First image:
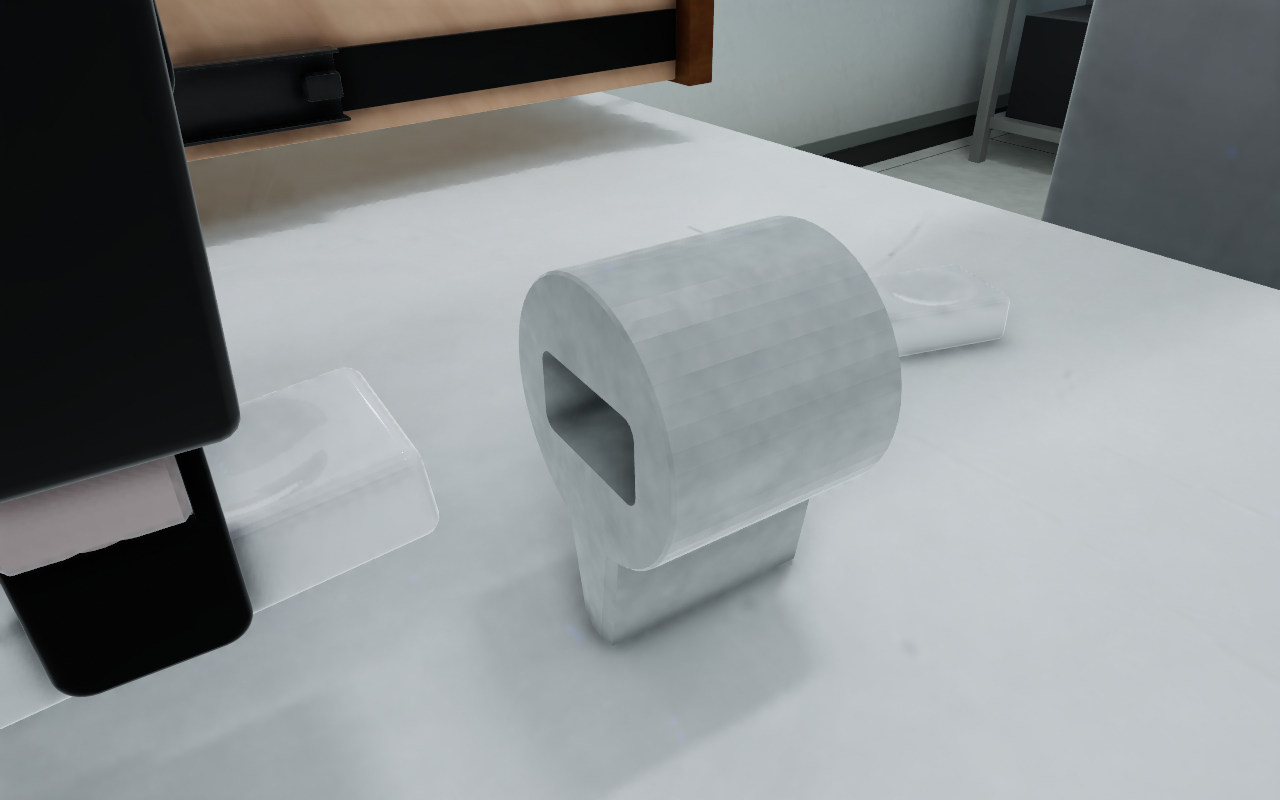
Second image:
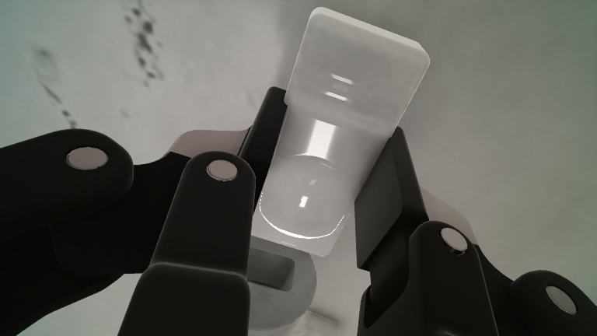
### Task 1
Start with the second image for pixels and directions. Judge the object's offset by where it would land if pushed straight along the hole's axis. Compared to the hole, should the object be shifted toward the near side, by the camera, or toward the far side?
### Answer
Toward the far side, 4.7 mm.
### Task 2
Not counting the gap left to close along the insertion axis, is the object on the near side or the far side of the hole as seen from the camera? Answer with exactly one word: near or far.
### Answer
near
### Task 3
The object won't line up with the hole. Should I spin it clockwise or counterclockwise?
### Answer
Spin it 2° counterclockwise.
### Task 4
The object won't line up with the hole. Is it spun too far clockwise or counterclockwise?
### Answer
It's spun 2° too far clockwise.
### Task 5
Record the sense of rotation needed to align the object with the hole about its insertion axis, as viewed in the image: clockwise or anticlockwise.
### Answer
anticlockwise
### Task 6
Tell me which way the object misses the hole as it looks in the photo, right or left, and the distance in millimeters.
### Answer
Right, 5.0 millimeters
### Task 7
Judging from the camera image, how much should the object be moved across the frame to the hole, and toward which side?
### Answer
5.0 mm toward the left
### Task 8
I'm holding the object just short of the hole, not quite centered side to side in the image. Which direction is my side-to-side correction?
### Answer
Leftward.
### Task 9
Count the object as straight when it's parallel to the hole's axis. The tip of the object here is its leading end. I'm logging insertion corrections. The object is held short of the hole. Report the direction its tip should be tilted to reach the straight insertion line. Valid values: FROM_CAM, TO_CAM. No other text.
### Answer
FROM_CAM
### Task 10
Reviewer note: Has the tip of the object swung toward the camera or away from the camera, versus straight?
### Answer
The tip has swung 4° toward the camera.
